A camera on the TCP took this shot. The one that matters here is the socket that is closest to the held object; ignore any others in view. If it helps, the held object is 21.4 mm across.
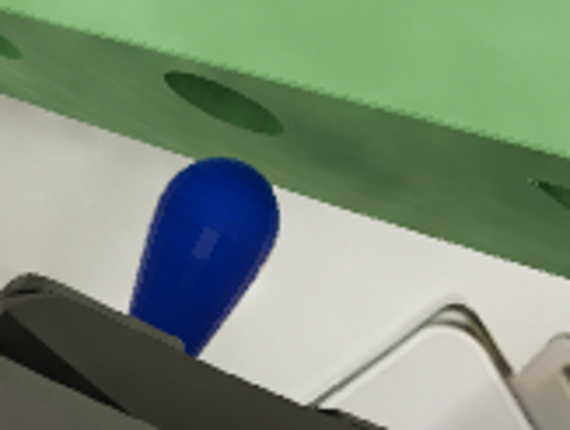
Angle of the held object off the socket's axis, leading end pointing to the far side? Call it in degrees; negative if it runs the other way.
-15
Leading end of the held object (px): (244, 162)
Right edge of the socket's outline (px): (283, 132)
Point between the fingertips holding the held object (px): (120, 415)
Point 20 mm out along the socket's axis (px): (175, 205)
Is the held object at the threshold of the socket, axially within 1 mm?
No
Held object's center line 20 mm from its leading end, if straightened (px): (194, 269)
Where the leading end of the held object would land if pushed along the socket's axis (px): (266, 115)
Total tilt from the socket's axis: 15°
